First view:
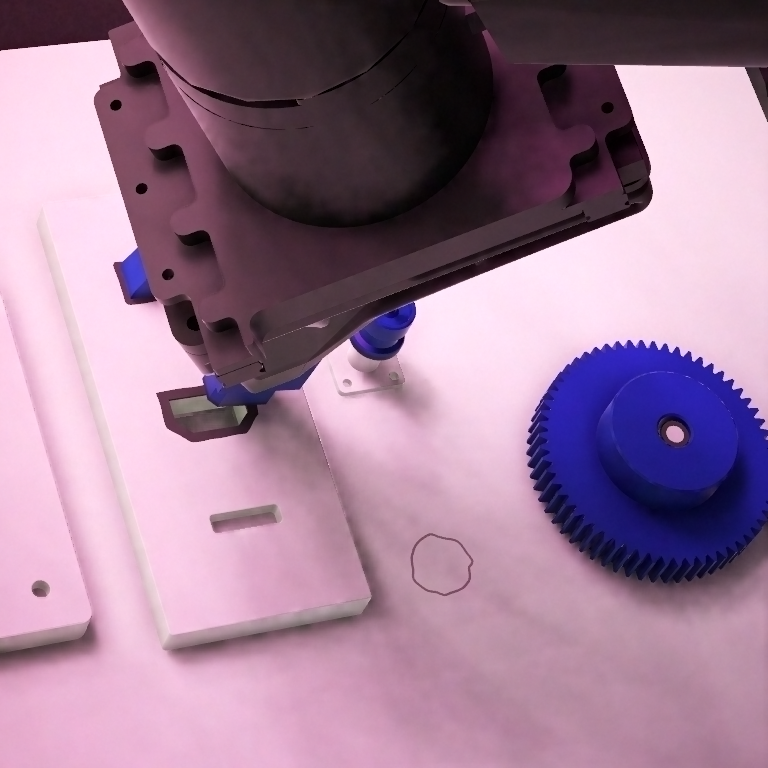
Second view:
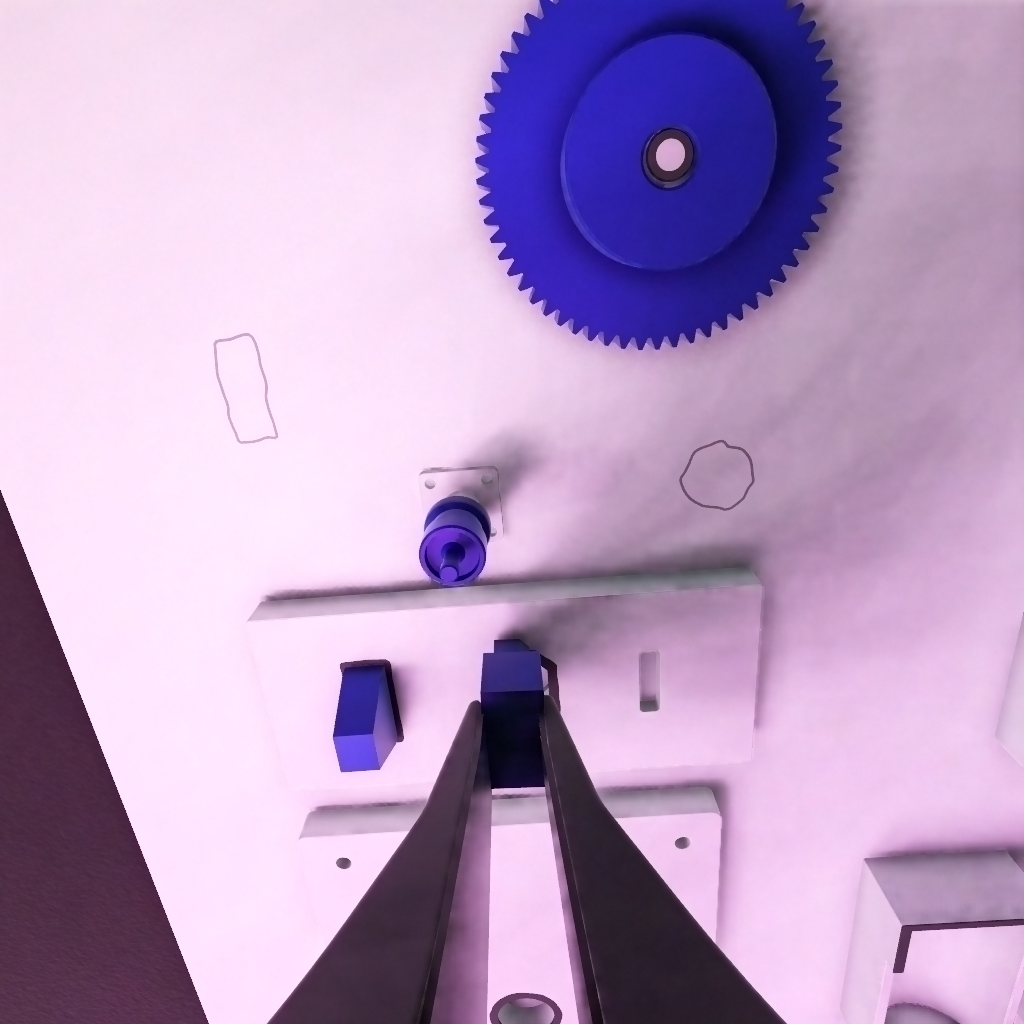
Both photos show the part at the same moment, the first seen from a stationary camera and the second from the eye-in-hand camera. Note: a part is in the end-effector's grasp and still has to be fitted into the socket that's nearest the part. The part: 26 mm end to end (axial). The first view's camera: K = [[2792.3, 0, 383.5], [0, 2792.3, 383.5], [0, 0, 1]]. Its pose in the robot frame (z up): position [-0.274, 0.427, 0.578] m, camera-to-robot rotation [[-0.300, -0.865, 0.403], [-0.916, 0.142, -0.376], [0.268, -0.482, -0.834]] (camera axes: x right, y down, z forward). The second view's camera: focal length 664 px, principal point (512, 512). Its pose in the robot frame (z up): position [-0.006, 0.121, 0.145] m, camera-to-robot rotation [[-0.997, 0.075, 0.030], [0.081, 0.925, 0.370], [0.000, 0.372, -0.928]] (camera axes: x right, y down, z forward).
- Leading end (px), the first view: (237, 391)
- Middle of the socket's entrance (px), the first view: (210, 411)
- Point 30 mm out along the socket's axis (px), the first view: (239, 348)
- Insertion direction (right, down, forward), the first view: [-0.27, 0.48, 0.83]
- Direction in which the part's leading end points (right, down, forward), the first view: [-0.38, 0.48, 0.79]
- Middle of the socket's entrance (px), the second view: (528, 692)
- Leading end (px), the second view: (512, 672)
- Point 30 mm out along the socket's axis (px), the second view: (532, 788)
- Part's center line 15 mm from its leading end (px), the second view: (513, 708)
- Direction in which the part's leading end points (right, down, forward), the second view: [-0.01, -0.26, 0.97]
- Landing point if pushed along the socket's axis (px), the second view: (512, 666)
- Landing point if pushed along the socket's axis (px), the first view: (235, 395)
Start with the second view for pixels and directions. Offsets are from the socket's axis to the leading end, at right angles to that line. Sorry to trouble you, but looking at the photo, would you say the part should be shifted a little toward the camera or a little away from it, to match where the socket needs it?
away
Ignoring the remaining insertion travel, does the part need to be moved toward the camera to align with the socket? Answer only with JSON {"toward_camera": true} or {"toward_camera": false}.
{"toward_camera": false}
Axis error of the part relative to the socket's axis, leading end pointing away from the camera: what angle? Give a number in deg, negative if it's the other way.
6.9
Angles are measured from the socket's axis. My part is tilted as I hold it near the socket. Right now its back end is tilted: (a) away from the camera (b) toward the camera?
b
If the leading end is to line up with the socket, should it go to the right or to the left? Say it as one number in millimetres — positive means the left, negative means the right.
-3.6
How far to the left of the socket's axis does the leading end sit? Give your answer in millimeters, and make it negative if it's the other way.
3.6
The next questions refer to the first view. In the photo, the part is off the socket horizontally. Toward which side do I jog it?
The left side
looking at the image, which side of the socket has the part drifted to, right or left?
right
